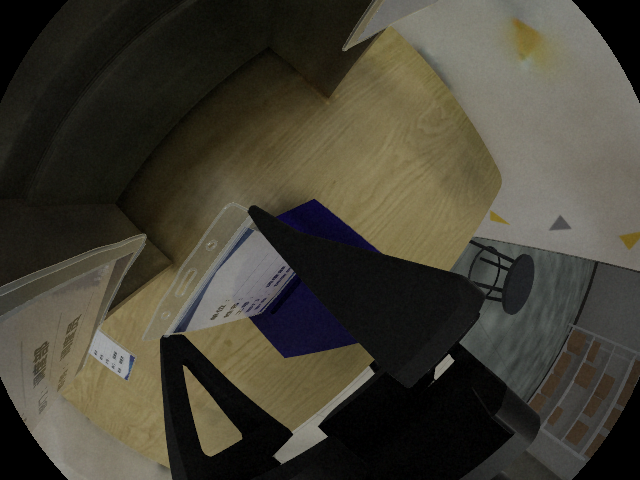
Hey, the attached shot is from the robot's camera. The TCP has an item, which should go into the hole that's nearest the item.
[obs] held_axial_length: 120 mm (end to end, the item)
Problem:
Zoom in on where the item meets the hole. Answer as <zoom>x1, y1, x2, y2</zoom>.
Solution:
<zoom>10, 110, 320, 420</zoom>
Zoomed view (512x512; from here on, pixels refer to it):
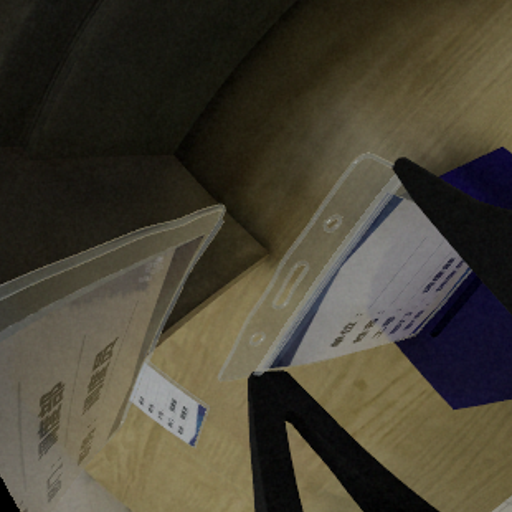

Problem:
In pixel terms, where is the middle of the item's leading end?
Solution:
(461, 283)

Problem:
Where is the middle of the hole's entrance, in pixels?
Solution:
(475, 283)

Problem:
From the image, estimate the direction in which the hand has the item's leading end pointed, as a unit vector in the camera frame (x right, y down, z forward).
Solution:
[0.24, 0.15, 0.96]

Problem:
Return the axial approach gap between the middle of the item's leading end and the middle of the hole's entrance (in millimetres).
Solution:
7 mm

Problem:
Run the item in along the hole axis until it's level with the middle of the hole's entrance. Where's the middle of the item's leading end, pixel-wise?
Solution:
(467, 282)

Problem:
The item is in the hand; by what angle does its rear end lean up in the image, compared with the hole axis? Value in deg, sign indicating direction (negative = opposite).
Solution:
0.9

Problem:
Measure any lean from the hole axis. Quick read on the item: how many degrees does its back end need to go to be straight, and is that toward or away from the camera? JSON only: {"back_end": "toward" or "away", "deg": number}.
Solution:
{"back_end": "away", "deg": 7.0}

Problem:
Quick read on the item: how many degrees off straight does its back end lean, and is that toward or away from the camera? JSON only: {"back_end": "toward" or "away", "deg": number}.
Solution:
{"back_end": "toward", "deg": 7.0}

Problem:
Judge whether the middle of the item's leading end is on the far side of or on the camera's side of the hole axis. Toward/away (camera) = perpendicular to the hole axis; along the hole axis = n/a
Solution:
far side

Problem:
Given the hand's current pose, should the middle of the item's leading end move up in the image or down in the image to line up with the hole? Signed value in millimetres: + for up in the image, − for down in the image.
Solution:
-1
